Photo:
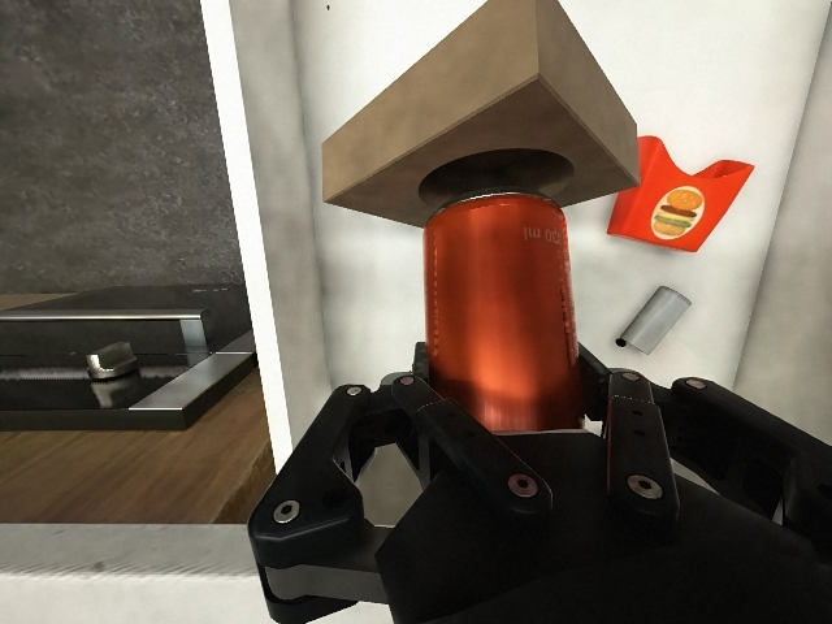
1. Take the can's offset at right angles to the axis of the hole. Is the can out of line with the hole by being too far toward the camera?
No

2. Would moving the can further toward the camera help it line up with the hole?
Yes

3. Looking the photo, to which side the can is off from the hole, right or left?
Left

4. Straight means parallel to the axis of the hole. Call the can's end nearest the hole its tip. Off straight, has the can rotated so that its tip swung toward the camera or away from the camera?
Away from the camera

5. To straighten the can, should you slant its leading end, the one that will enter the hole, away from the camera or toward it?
toward
